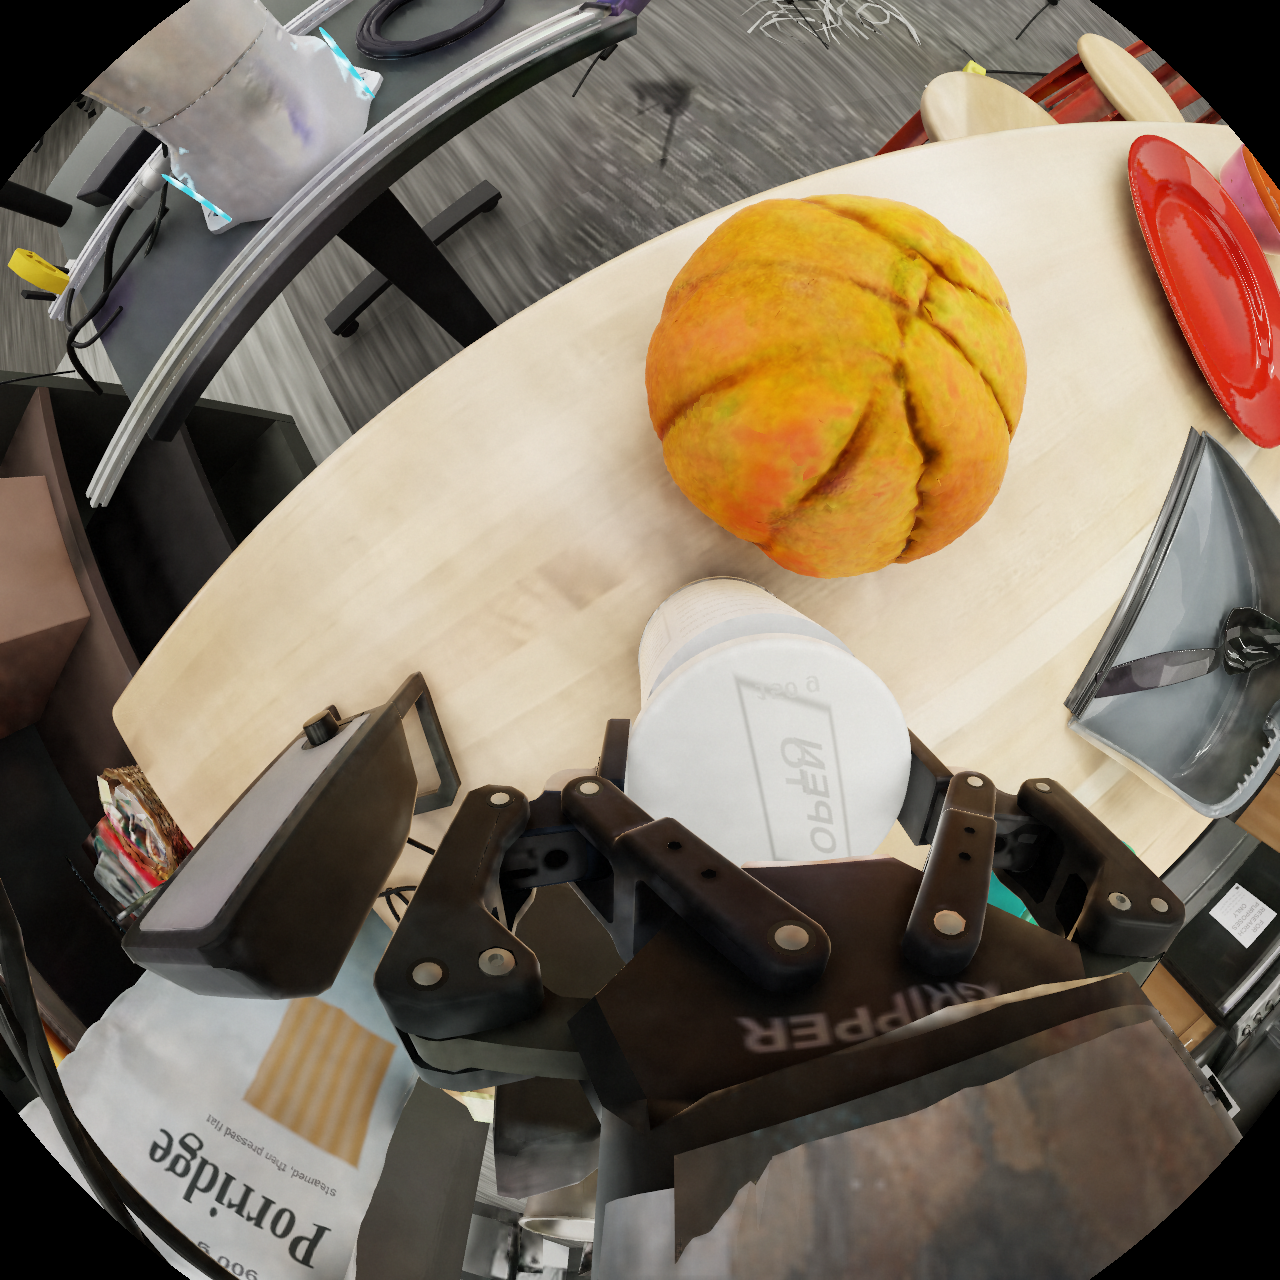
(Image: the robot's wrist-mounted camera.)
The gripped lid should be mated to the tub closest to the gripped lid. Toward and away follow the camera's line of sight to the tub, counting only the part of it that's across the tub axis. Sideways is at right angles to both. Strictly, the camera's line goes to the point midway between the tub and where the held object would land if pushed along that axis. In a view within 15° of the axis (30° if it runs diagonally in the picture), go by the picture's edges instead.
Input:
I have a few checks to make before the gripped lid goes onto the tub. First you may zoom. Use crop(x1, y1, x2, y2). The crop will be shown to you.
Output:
crop(450, 450, 970, 970)
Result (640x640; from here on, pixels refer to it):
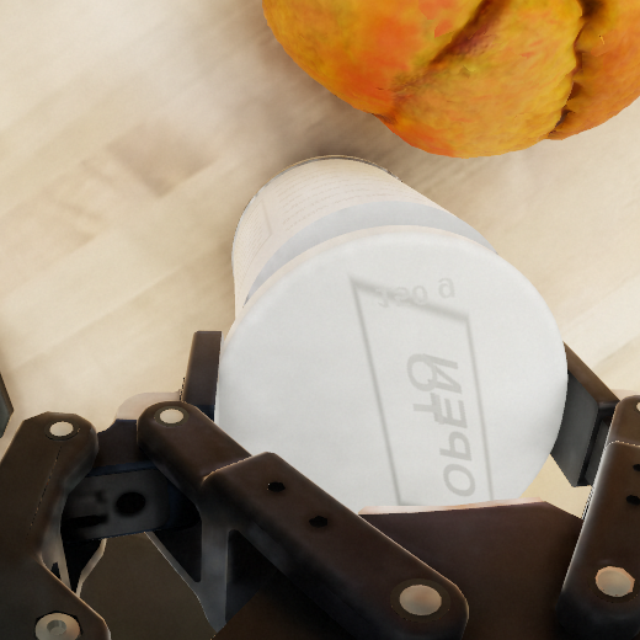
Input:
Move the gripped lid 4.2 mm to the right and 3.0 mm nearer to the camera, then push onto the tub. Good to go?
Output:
No. Tilt the gripped lid's tail end 3° further from the camera, pivoting on its leading end. Then make that move, and slide it straight on.
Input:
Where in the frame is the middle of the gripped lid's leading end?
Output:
(391, 400)
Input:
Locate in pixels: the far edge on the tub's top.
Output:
(437, 453)
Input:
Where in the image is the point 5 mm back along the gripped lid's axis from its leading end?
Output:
(396, 409)
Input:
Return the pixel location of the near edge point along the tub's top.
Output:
(317, 218)
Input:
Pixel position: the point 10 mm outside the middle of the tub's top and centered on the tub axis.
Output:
(393, 362)
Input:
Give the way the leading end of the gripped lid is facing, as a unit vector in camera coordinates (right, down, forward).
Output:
[0.03, -0.17, 0.98]
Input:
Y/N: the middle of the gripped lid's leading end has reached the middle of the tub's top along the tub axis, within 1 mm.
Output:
no
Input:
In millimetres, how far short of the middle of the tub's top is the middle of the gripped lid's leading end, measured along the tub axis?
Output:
20.5 mm
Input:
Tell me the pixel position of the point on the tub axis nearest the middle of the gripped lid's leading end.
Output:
(403, 381)
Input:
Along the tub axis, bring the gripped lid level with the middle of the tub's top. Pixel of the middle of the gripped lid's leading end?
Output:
(374, 363)
